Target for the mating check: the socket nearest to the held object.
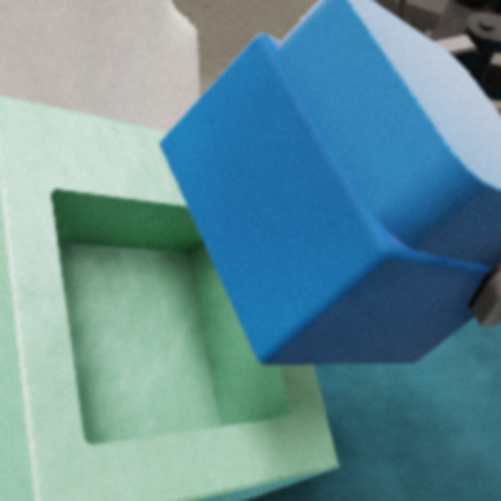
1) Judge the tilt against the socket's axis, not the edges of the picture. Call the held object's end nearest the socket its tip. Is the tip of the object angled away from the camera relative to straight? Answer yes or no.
no

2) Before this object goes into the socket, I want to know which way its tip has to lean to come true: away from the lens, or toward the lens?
Away from the lens

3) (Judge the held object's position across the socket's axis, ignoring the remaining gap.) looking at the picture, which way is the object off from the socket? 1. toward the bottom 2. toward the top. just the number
1

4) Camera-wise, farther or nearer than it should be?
Farther

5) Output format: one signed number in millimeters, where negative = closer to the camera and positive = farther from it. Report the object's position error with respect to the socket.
7.6

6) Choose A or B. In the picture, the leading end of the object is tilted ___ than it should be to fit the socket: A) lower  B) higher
A

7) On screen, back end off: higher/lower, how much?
Higher, 11.0°
